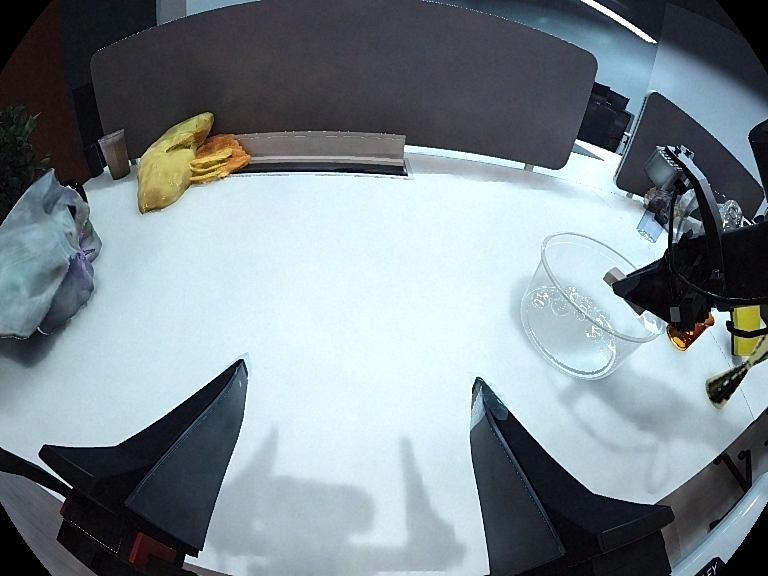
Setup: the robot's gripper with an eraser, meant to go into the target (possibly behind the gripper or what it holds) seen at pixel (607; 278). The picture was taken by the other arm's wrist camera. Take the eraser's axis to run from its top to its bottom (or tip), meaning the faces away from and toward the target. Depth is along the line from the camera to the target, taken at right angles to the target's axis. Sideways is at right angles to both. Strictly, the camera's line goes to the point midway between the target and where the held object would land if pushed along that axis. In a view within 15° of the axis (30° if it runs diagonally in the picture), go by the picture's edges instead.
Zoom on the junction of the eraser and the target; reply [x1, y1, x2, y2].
[458, 140, 768, 450]
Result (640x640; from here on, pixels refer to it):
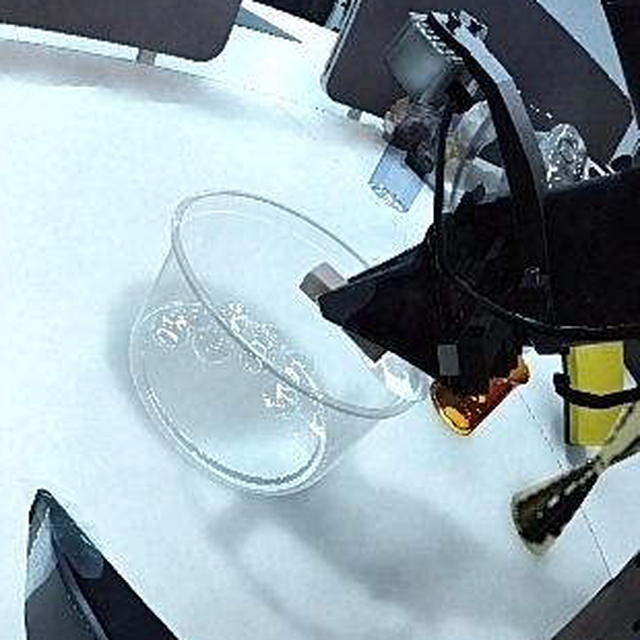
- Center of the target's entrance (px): x=309, y=285
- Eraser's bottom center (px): x=344, y=318
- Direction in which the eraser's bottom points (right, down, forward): [-0.02, 0.70, 0.72]
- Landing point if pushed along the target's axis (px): x=341, y=322

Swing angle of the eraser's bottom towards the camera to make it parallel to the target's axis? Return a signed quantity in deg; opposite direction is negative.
+4

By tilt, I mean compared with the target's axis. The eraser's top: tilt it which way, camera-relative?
Away from the camera.

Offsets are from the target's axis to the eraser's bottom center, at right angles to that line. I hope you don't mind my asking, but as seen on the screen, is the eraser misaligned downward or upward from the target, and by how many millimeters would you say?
Downward, 23.2 mm

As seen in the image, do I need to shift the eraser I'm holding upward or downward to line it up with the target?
upward
